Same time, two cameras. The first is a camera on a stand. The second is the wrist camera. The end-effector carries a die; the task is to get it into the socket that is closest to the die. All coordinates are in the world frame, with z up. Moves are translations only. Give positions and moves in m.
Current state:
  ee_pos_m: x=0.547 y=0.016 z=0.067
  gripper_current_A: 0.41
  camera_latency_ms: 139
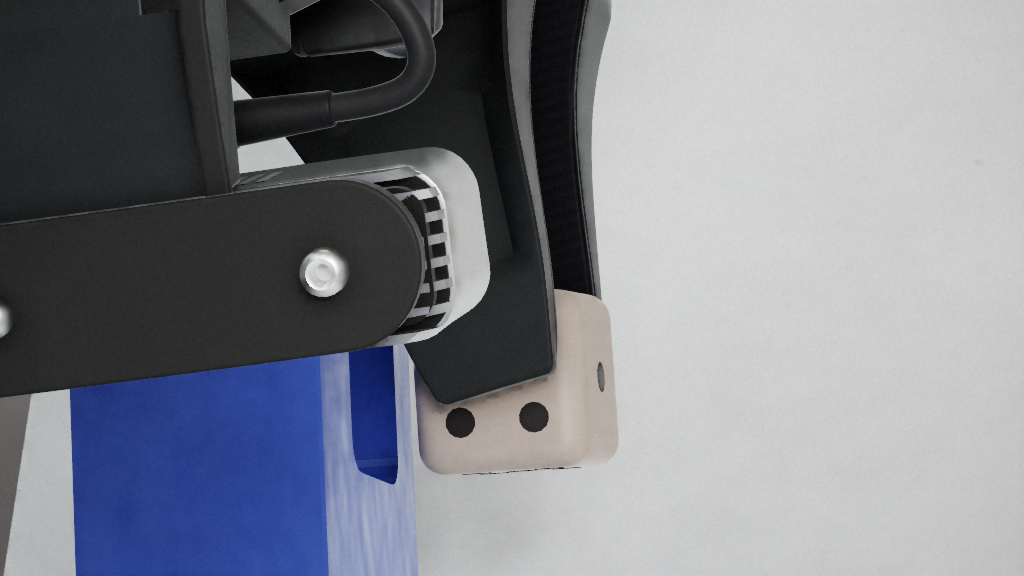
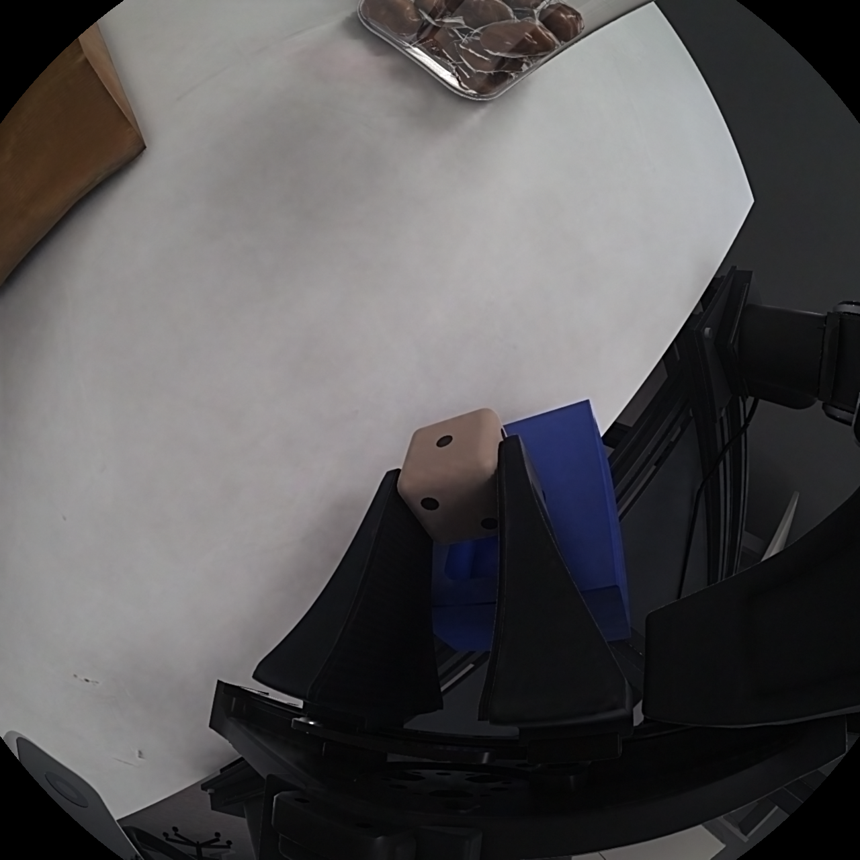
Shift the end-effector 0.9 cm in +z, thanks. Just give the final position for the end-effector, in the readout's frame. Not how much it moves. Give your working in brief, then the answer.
Now at x=0.547 y=0.016 z=0.067
Move by x=0.000 y=0.000 z=0.009
x: 0.547 + 0.000 = 0.547
y: 0.016 + 0.000 = 0.016
z: 0.067 + 0.009 = 0.076
Answer: x=0.547 y=0.016 z=0.076
